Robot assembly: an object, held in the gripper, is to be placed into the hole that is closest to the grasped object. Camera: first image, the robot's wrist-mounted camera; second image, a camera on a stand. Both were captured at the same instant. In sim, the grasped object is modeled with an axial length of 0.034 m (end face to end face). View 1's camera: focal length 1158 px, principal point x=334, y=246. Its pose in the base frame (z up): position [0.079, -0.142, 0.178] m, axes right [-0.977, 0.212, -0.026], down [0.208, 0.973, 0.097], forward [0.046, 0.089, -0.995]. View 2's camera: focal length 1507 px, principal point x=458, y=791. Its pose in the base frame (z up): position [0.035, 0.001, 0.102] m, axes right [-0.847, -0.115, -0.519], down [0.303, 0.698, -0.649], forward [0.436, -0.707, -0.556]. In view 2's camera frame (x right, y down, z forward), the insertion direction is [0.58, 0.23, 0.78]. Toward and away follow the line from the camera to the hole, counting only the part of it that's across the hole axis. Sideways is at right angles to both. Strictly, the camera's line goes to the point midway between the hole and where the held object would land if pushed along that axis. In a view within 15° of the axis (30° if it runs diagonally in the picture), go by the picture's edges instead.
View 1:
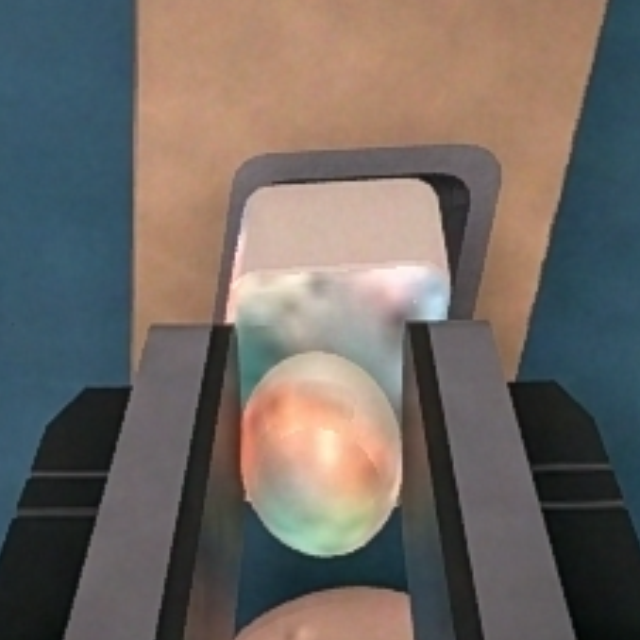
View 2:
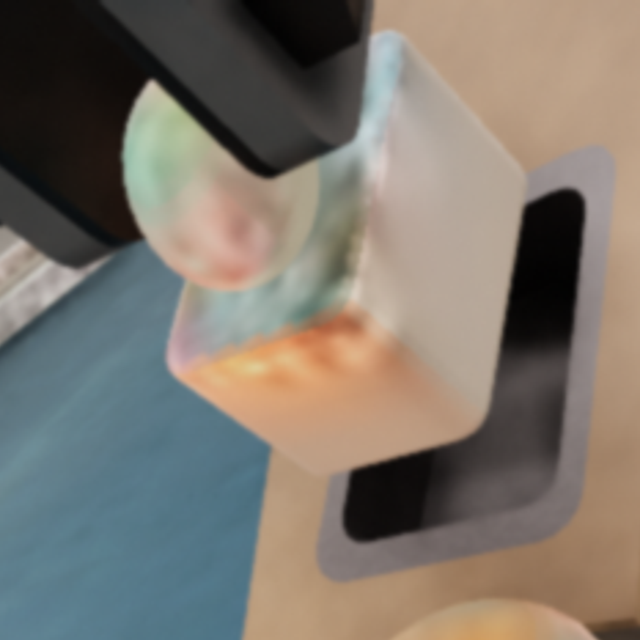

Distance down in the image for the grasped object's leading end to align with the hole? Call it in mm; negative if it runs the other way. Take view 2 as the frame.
0.5
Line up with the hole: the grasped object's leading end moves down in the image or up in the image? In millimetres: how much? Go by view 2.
0.5 mm down
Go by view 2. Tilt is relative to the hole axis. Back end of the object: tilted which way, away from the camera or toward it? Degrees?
Away from the camera, 3°
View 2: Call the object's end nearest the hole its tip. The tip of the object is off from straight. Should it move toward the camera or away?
away
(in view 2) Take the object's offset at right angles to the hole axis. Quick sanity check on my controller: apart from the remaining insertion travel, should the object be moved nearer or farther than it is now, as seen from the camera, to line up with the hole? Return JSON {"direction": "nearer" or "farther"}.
{"direction": "nearer"}
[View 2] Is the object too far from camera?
Yes
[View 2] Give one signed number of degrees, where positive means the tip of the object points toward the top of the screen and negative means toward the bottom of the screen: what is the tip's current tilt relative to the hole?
-3
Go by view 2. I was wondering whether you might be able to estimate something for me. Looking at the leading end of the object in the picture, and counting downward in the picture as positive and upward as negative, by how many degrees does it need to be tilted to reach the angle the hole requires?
-3°
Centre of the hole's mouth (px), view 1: x=343, y=290
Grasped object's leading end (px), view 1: x=324, y=287
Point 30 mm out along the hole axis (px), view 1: x=343, y=482
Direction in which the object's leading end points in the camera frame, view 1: [0.01, -0.48, 0.88]
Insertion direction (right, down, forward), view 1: [0.01, -0.55, 0.84]
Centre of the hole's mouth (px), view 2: x=460, y=368
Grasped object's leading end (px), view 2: x=420, y=330
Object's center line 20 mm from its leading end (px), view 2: x=274, y=199
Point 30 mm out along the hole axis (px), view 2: x=234, y=193
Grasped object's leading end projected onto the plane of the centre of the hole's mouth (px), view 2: x=442, y=348
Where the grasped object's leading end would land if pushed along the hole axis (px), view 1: x=325, y=268
